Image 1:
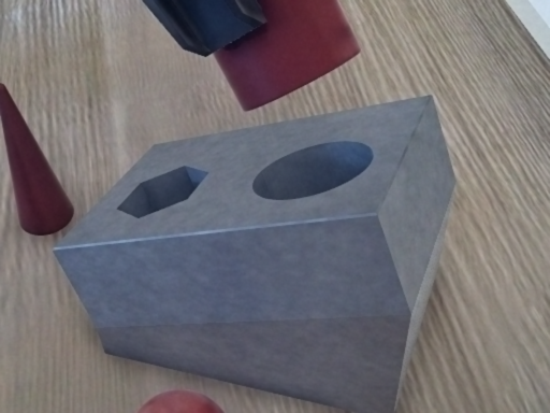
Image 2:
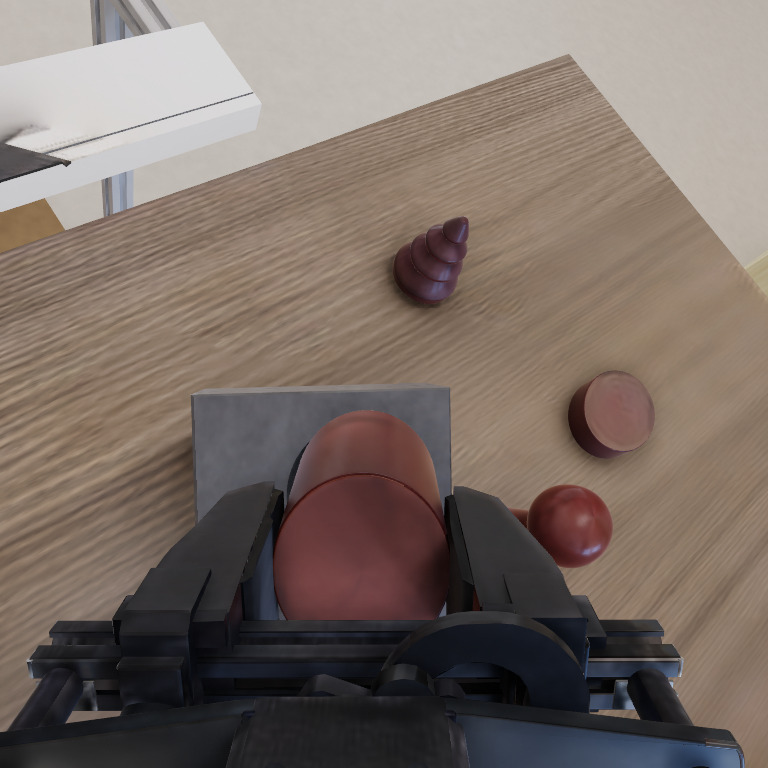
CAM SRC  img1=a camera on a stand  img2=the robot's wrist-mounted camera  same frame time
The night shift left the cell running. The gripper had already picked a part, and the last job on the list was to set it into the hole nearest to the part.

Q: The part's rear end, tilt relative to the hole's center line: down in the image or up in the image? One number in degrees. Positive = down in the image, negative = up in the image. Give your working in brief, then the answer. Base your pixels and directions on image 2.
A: Leading end at (366, 487)
30 mm back along its center line: (365, 545)
If it were straight, that would be at (384, 515)
The difference has a component of 30.9 px down in the image
At about 4.69 px/mm, that's 30.9 / 4.69 = 6.6 mm
Its rear end leans asin(6.6 / 30) = 13° that way, so its leading end points up in the image
So: 13
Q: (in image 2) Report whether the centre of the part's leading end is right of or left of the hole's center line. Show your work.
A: Leading end at (366, 487), hole at (347, 495)
Gap along the axis ≈ 30.9 mm
Pushed straight in, it lands at (353, 467)
Its miss has a component of 5.8 px right
Scale that way ≈ 3.31 px/mm
Offset = 5.8 / 3.31 = 1.8 mm
So: right
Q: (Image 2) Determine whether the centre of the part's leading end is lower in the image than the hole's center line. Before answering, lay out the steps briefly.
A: Leading end at (366, 487), hole at (347, 495)
Gap along the axis ≈ 30.9 mm
Pushed straight in, it lands at (353, 467)
Its miss has a component of 27.9 px up in the image
Scale that way ≈ 3.3 px/mm
Offset = 27.9 / 3.3 = 8.5 mm
So: no
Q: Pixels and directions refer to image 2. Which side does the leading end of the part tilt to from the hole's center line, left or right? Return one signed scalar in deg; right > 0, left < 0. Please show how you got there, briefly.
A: Leading end at (366, 487)
30 mm back along its center line: (365, 545)
If it were straight, that would be at (384, 515)
The difference has a component of 18.2 px left
At about 4.7 px/mm, that's 18.2 / 4.7 = 3.9 mm
Its rear end leans asin(3.9 / 30) = 7° that way, so its leading end points right
So: 7
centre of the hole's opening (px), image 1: (311, 169)
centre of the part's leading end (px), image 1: (302, 82)
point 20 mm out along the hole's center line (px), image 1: (291, 115)
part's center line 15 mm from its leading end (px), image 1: (279, 37)
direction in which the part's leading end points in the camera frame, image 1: [0.47, 0.86, 0.22]
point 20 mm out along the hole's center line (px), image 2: (355, 510)
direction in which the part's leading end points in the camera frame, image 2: [-0.02, -0.26, 0.97]
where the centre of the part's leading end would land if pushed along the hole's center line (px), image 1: (333, 169)
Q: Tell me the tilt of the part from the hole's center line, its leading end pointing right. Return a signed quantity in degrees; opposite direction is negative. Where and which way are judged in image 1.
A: 8
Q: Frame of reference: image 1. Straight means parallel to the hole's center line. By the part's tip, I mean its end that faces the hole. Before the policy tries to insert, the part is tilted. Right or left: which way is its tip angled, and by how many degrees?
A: Right, 8 degrees
